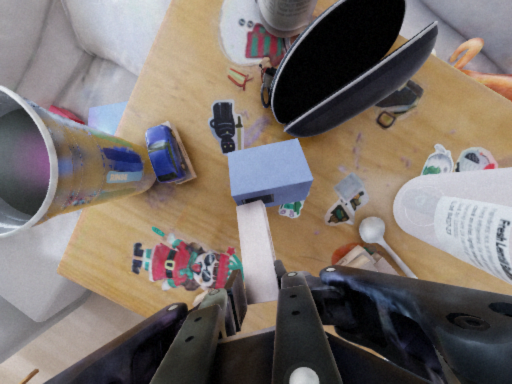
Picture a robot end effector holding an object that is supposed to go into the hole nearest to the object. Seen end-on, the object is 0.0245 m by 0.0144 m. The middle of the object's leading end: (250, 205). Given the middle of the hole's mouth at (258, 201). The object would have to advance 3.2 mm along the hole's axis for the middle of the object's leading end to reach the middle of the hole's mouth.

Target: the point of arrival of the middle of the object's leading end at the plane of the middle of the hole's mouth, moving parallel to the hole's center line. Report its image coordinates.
(250, 202)
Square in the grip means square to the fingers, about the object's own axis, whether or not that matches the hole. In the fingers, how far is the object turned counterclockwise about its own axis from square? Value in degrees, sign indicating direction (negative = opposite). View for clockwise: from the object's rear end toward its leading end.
11
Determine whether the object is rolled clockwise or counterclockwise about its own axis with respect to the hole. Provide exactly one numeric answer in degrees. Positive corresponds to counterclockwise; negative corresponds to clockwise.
10
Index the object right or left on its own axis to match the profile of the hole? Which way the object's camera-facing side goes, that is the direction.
right
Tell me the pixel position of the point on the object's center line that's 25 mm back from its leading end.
(254, 231)
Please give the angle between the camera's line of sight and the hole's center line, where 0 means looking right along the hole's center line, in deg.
66
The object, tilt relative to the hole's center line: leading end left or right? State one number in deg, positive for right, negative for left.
0
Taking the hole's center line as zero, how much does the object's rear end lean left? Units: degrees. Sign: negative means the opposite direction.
0
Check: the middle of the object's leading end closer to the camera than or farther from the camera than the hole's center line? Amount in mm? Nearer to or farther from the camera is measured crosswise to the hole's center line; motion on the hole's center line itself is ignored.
Hard to tell from this view: probably between 6 mm closer and 5 mm farther. A closer look or another angle would help.
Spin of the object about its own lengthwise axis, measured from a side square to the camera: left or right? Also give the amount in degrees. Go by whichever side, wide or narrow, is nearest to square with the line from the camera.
15° left
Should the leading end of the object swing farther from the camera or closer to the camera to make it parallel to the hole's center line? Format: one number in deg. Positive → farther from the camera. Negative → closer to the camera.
0
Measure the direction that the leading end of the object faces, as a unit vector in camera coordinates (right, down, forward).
[-0.16, -0.87, 0.47]
